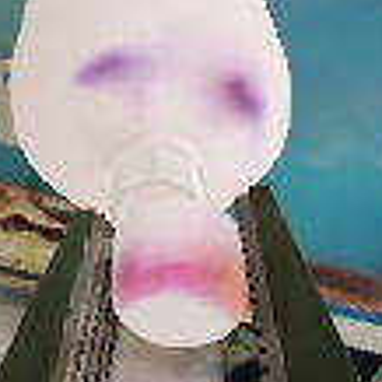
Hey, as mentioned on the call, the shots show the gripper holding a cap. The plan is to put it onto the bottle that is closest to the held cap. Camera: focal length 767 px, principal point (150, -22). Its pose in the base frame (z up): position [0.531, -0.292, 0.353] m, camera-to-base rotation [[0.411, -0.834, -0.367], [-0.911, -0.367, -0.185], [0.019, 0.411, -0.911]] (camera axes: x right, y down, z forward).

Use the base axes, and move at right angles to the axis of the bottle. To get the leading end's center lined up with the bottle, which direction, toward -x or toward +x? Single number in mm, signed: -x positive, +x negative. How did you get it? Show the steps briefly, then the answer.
Move to the right ≈ -4.4 mm, along [0.46, -0.89, 0.00]
Move further from the camera ≈ 4.8 mm, along [-0.89, -0.46, 0.00]
x: -4.4 × 0.46 + 4.8 × -0.89 = -6.3 mm
=> 6.3

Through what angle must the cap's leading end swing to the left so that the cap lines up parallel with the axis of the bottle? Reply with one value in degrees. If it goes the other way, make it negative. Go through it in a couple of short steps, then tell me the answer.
Leading end at (178, 245)
10 mm back along its center line: (180, 282)
If it were straight, that would be at (180, 281)
The difference has a component of 0.4 px to the left
At about 4.95 px/mm, that's 0.4 / 4.95 = 0.1 mm
Its rear end leans asin(0.1 / 10) = 1° that way, so its leading end points to the right
=> 1

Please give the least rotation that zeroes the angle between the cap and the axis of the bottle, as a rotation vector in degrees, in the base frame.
[0, 2, 0]

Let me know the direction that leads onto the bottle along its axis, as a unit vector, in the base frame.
[0.00, 0.00, -1.00]

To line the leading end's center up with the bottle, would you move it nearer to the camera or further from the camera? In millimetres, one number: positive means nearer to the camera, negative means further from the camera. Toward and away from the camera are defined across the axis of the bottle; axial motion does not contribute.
-4.8

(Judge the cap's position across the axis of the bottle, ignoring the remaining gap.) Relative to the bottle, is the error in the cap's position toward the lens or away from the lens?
Toward the lens

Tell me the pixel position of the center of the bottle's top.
(156, 216)

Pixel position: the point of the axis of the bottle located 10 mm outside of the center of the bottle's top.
(158, 248)

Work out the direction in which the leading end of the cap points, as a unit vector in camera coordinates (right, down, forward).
[-0.01, -0.44, 0.90]

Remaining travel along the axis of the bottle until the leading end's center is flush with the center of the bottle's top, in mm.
14.5 mm

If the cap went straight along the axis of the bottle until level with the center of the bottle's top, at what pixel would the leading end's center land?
(174, 199)
